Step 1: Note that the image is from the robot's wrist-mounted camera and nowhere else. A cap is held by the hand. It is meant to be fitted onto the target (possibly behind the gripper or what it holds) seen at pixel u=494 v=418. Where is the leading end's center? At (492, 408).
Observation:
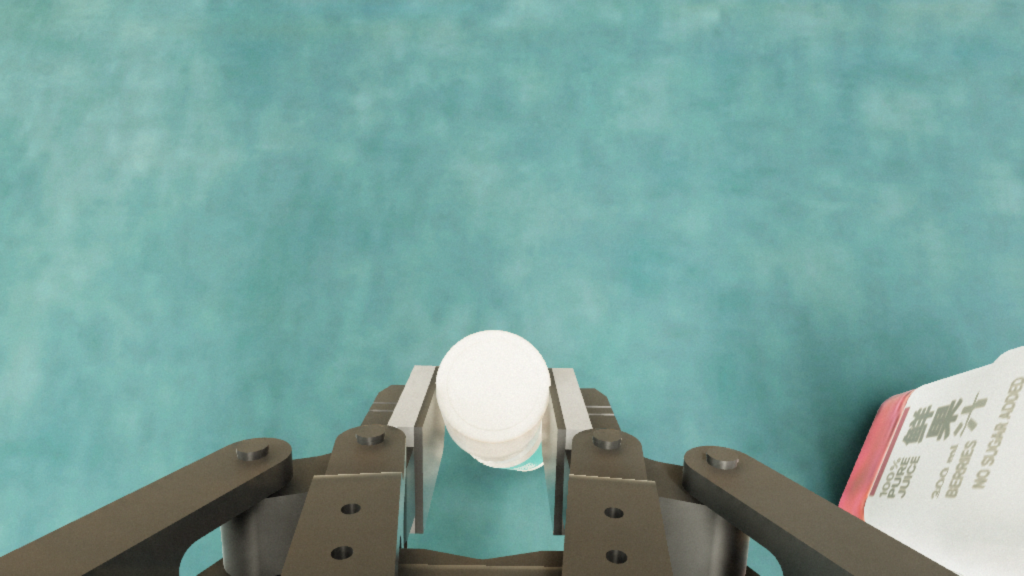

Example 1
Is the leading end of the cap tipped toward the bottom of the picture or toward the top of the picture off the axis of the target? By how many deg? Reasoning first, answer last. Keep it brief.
Leading end at (492, 408)
20 mm back along its center line: (493, 390)
If it were straight, that would be at (479, 398)
The difference has a component of 8.4 px toward the top of the picture
At about 4.47 px/mm, that's 8.4 / 4.47 = 1.9 mm
Its tail end leans asin(1.9 / 20) = 5° that way, so its leading end points toward the bottom of the picture
=> 5° down
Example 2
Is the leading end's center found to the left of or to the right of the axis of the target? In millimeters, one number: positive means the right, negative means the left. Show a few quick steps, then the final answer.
Leading end at (492, 408), target at (494, 418)
Gap along the axis ≈ 5.0 mm
Pushed straight on, it lands at (495, 410)
Its miss has a component of 0.7 px to the right
Scale that way ≈ 3.79 px/mm
Offset = 0.7 / 3.79 = 0.2 mm
=> +0.2
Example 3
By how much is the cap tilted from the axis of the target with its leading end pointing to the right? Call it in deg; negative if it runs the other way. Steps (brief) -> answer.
Leading end at (492, 408)
20 mm back along its center line: (493, 390)
If it were straight, that would be at (479, 398)
The difference has a component of 13.2 px to the right
At about 4.39 px/mm, that's 13.2 / 4.39 = 3.0 mm
Its tail end leans asin(3.0 / 20) = 9° that way, so its leading end points to the left
=> -9
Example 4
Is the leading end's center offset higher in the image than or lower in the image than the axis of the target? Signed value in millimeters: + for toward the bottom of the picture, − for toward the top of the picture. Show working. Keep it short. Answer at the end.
Leading end at (492, 408), target at (494, 418)
Gap along the axis ≈ 5.0 mm
Pushed straight on, it lands at (495, 410)
Its miss has a component of 7.6 px toward the top of the picture
Scale that way ≈ 3.88 px/mm
Offset = 7.6 / 3.88 = 2.0 mm
=> -2.0
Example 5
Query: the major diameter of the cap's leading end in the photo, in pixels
99
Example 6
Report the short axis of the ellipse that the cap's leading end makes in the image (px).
98
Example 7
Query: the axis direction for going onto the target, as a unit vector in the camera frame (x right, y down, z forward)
[0.12, 0.29, 0.95]
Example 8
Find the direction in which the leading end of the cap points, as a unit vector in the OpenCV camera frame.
[-0.03, 0.38, 0.93]
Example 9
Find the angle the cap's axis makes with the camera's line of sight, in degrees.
12
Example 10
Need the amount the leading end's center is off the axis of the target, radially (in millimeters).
2.0
